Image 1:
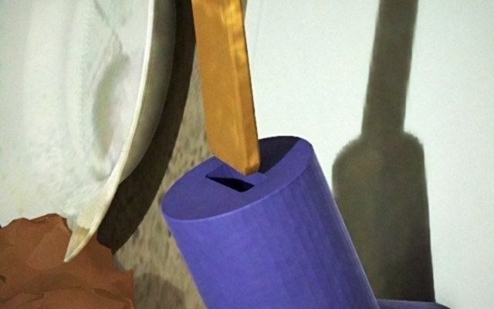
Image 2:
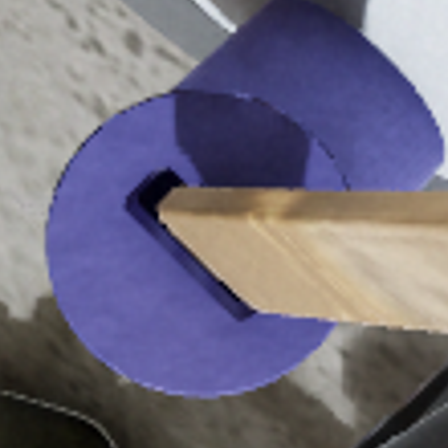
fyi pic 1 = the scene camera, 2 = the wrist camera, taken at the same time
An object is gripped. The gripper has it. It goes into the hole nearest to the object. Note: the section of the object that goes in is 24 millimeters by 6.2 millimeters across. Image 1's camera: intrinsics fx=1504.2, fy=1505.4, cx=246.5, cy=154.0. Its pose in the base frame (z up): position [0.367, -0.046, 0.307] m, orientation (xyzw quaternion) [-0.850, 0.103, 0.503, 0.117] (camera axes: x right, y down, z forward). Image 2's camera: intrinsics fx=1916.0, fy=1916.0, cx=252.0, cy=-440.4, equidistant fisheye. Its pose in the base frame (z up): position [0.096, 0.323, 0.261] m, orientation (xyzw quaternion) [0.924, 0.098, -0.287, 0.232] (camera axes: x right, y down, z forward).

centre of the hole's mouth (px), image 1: (235, 176)
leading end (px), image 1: (235, 163)
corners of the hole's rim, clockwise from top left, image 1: (203, 176), (229, 160), (270, 176), (242, 193)
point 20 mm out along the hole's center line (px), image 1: (210, 119)
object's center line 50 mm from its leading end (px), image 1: (216, 8)
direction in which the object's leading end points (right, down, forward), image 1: [0.11, 0.90, 0.43]
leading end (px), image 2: (213, 248)
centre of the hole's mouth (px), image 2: (202, 243)
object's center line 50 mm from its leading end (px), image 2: (312, 257)
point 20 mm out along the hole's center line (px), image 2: (199, 249)
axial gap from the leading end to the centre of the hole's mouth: 4 mm
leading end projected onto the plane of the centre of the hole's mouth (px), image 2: (214, 247)
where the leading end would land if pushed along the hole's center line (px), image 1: (240, 176)
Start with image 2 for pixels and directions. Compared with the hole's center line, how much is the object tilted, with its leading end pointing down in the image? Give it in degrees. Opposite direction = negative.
1
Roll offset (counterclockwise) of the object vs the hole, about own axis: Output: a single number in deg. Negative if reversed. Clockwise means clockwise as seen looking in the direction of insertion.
1
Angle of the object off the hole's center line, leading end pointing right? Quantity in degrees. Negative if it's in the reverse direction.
-16
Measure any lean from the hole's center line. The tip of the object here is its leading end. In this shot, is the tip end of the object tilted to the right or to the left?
It's tilted to the left.
